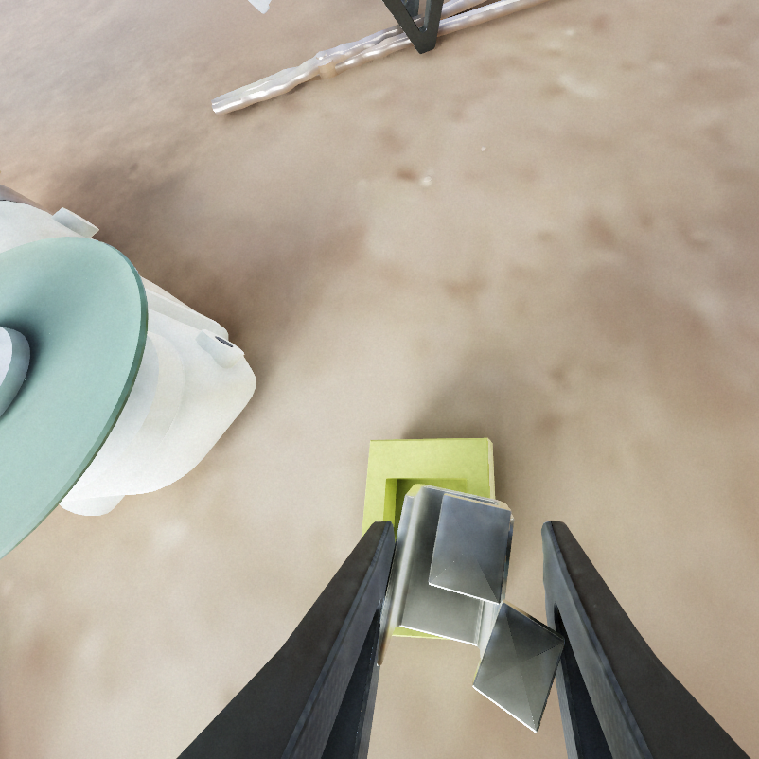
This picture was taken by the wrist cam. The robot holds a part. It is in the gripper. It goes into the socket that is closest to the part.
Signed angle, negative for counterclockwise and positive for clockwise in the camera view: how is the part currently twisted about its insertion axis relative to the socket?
11.4°

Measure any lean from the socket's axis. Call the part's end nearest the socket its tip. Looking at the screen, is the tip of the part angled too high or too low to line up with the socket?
Too high

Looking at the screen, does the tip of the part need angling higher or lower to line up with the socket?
Lower

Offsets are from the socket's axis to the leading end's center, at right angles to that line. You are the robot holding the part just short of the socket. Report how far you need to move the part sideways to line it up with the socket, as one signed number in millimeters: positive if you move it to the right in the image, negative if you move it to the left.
-10 mm

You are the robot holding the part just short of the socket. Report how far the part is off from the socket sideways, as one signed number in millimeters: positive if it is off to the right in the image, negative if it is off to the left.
+10 mm

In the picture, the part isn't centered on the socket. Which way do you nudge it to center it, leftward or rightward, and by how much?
Leftward, 10 mm

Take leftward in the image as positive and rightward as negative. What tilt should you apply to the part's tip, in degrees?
-6.6°

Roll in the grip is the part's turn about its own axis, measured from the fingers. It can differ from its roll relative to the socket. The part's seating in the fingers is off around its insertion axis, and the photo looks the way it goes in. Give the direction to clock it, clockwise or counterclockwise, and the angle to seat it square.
counterclockwise, 10.0°

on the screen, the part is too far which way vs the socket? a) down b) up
a

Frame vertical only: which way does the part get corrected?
Toward the top

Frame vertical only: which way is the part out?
Toward the bottom
